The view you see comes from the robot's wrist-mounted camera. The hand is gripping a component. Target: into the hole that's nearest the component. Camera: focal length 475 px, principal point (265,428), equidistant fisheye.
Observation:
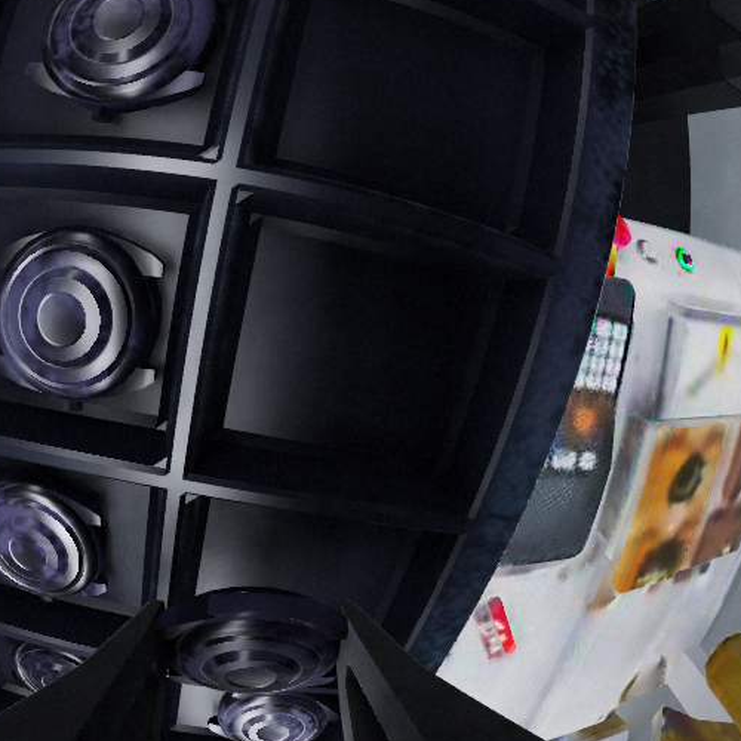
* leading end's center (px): (252,629)
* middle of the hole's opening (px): (302,614)
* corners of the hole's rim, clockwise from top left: (182,492), (465,534), (385,690), (162,667)
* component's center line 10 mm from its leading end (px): (251,667)
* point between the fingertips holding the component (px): (251,622)
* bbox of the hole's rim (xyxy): [162, 492, 465, 690]
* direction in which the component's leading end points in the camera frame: [-0.01, -0.59, 0.80]
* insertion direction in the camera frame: [-0.01, -0.37, 0.93]
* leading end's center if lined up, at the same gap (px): (305,640)
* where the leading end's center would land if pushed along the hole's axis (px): (252,603)
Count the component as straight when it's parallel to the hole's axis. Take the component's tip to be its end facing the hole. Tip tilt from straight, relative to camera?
15° toward the camera.
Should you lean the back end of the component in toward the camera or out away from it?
toward
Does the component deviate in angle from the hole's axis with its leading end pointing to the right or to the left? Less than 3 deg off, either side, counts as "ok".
ok
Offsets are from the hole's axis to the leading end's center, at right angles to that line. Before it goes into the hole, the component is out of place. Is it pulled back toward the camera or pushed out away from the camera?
Pulled back
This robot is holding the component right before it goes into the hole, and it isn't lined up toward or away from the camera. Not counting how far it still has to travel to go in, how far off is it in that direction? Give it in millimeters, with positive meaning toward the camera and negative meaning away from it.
+4.7 mm
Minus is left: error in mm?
-12.5 mm
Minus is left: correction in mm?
12.5 mm
